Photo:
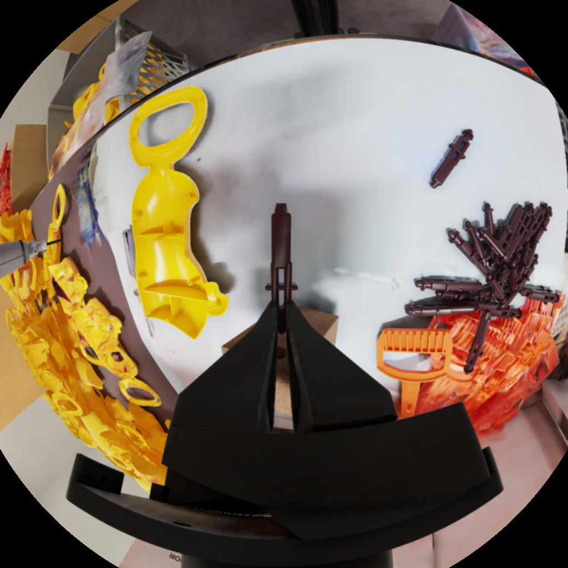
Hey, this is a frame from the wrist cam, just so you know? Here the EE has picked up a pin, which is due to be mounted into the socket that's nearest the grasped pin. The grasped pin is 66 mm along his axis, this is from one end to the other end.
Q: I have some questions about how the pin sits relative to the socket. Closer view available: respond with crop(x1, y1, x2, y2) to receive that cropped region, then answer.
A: crop(210, 260, 350, 400)
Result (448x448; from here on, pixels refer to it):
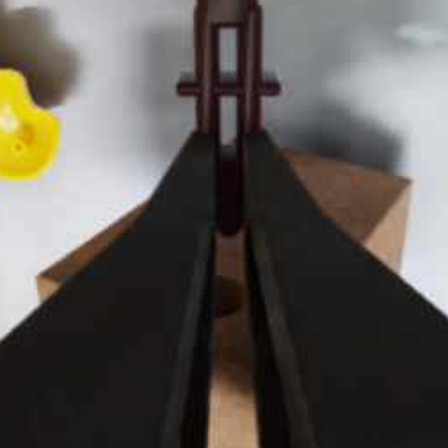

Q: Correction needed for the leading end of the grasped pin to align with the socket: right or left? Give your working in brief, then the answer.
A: Leading end at (229, 234), socket at (212, 296)
Gap along the axis ≈ 15.1 mm
Pushed straight in, it lands at (228, 305)
Its miss has a component of 16.2 px right
Scale that way ≈ 5.61 px/mm
Offset = 16.2 / 5.61 = 2.9 mm
Final answer: left

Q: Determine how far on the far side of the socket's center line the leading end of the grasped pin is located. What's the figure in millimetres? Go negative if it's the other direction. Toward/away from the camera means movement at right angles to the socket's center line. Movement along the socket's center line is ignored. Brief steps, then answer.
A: Leading end at (229, 234), socket at (212, 296)
Gap along the axis ≈ 15.1 mm
Pushed straight in, it lands at (228, 305)
Its miss has a component of 9.4 px towards the camera
Scale that way ≈ 3.4 px/mm
Offset = 9.4 / 3.4 = 2.8 mm
Final answer: -2.8

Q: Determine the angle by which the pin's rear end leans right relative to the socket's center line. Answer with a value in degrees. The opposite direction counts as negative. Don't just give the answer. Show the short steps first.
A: Leading end at (229, 234)
30 mm back along its center line: (228, 64)
If it were straight, that would be at (230, 63)
The difference has a component of 2.0 px left
At about 6.71 px/mm, that's 2.0 / 6.71 = 0.3 mm
Its rear end leans asin(0.3 / 30) = 1° that way, so its leading end points right
Final answer: -1
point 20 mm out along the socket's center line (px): (211, 200)
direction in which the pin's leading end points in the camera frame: [0.00, 0.94, 0.35]
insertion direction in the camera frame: [-0.01, 0.94, 0.35]
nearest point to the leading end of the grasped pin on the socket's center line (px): (211, 225)
